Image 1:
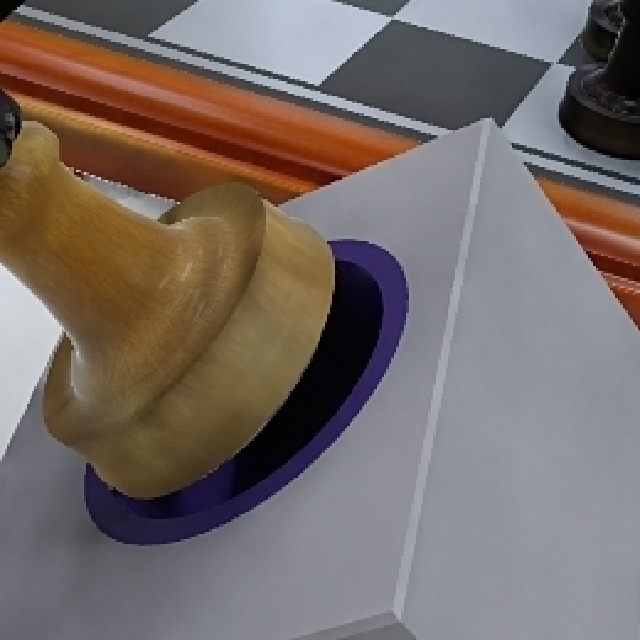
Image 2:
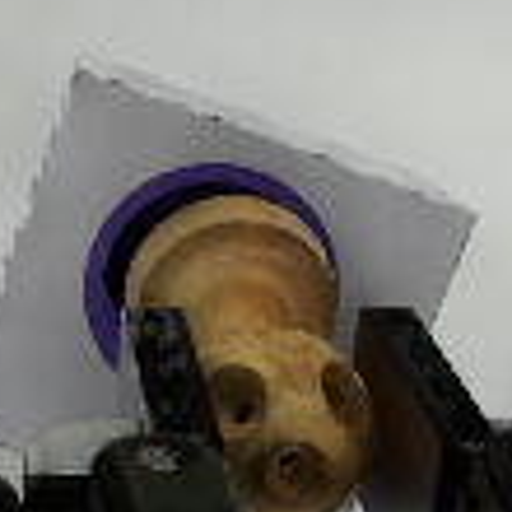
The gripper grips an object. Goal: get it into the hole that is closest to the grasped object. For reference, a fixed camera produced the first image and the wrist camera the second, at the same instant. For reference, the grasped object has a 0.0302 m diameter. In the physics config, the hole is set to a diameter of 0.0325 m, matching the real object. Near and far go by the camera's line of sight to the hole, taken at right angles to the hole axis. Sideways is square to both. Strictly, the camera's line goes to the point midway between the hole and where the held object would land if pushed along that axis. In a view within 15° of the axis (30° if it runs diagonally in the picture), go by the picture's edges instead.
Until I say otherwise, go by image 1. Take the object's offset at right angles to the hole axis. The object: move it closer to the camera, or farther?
Farther
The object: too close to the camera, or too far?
Too close
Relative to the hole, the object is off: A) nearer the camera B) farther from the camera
A
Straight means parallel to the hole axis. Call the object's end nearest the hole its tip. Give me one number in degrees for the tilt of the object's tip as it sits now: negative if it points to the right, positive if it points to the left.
-9°
